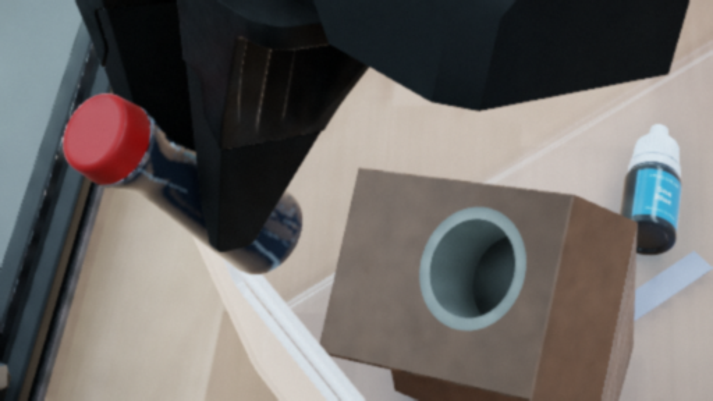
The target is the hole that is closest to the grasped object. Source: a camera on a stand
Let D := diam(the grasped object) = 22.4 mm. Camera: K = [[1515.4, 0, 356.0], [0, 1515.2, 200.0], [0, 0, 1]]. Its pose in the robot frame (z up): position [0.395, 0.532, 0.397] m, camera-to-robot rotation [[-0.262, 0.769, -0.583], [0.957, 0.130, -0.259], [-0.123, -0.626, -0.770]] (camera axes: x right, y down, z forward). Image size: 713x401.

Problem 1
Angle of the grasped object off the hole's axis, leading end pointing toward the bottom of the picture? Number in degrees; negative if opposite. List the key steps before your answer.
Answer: Leading end at (265, 231)
50 mm back along its center line: (132, 153)
If it were straight, that would be at (116, 186)
The difference has a component of 36.1 px toward the top of the picture
At about 4.65 px/mm, that's 36.1 / 4.65 = 7.8 mm
Its tail end leans asin(7.8 / 50) = 9° that way, so its leading end points toward the bottom of the picture
So: 9

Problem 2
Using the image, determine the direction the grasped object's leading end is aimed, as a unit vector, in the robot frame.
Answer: [-0.32, 0.35, -0.88]

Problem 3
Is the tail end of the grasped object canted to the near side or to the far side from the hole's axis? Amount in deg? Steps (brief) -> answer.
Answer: If it were straight, the grasped object would be seen about 42° from end-on
It's seen about 42° from end-on
Its tail end leans 42 - 42 = 0°
So: 0°

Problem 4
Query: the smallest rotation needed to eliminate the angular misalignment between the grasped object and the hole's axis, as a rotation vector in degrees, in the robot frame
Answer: [4, 8, 2]

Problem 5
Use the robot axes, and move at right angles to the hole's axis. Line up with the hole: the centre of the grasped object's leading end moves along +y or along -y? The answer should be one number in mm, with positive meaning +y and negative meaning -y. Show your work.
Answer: Move toward the bottom of the picture ≈ -6.8 mm, along [0.83, -0.16, -0.54]
Move to the far side ≈ -14.8 mm, along [-0.34, -0.91, -0.26]
y: -6.8 × -0.16 + -14.8 × -0.91 = 14.6 mm
So: 14.6

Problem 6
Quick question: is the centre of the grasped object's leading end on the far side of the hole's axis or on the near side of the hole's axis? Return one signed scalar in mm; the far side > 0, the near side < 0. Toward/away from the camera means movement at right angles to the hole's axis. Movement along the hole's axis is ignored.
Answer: 14.8

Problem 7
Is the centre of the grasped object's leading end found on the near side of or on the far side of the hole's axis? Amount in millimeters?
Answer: 14.8 mm to the far side

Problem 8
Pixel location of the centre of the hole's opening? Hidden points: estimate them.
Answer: (471, 268)

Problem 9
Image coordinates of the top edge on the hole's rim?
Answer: (486, 220)

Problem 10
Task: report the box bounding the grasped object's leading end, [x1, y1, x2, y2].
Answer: [228, 188, 304, 275]

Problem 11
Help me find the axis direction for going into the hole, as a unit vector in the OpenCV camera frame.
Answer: [0.59, 0.21, 0.78]

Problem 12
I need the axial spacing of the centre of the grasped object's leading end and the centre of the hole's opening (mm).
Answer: 67.1

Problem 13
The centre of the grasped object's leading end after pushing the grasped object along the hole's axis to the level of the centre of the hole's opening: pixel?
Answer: (421, 278)

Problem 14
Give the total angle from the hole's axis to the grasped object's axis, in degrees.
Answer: 9
